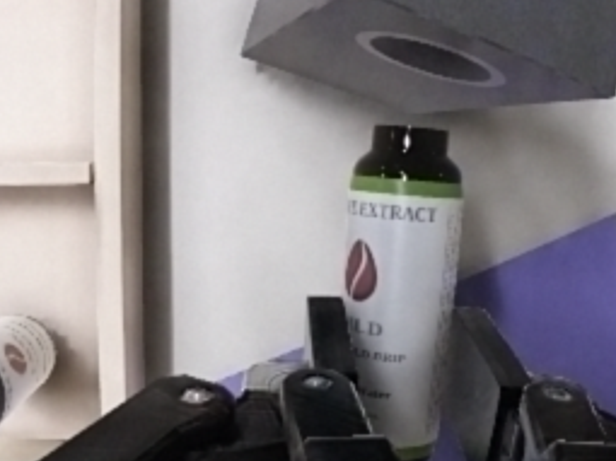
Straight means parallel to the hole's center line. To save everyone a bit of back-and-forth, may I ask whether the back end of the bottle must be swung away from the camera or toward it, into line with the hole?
Toward

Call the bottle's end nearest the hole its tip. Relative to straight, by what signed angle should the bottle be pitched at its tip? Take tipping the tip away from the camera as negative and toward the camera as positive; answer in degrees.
-5°

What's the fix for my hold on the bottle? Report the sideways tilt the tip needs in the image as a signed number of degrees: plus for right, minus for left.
12°

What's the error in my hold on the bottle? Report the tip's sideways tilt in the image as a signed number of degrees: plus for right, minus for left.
-12°

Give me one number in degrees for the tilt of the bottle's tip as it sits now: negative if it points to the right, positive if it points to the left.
+12°
